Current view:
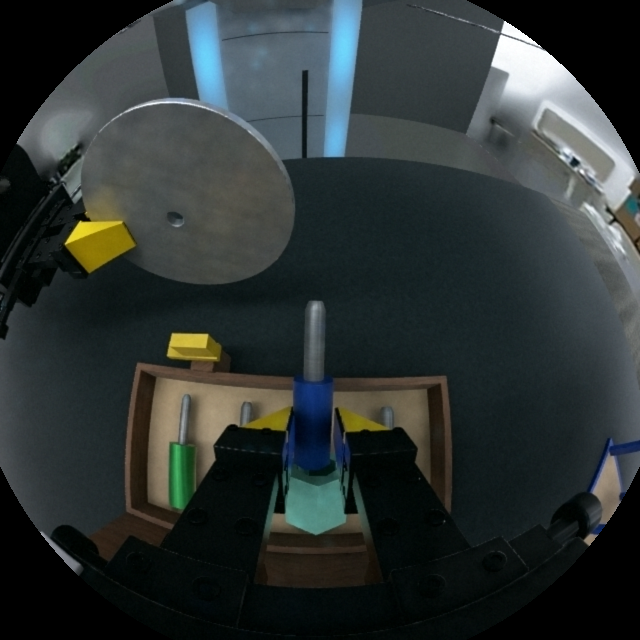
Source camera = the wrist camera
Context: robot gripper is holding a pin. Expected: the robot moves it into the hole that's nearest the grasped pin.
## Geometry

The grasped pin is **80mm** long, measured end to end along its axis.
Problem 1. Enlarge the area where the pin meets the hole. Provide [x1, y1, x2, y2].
[220, 330, 410, 520]
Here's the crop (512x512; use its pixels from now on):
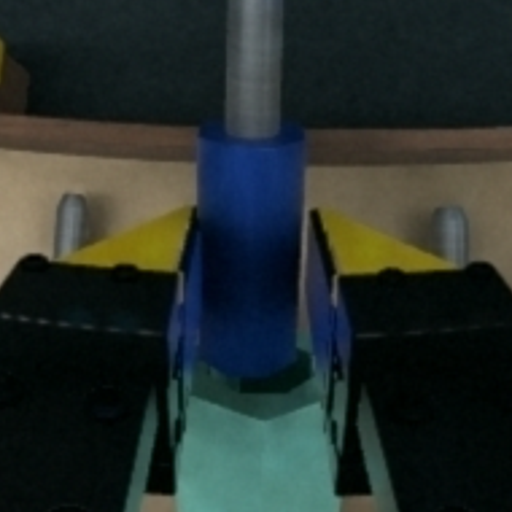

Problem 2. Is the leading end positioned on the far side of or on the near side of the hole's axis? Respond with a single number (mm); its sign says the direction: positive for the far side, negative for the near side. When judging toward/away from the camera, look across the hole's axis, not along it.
0.6

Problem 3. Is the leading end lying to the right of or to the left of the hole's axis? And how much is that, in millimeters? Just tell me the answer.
left, 2.8 mm

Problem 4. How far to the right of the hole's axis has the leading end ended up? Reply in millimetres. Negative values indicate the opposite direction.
-2.8

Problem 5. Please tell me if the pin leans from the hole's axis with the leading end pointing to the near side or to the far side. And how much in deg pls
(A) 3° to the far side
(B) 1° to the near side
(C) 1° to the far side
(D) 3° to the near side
A

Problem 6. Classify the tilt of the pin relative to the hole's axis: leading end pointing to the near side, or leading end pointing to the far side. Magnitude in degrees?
far side, 3°

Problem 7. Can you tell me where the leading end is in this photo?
(246, 350)

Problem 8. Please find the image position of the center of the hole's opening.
(261, 364)

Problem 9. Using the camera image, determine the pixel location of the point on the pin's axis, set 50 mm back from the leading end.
(252, 102)

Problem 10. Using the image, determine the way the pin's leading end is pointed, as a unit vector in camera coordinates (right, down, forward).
[-0.03, 1.00, 0.04]

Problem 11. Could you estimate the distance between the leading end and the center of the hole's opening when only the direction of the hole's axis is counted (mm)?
3.0 mm

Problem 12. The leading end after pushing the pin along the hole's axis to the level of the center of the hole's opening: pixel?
(246, 362)
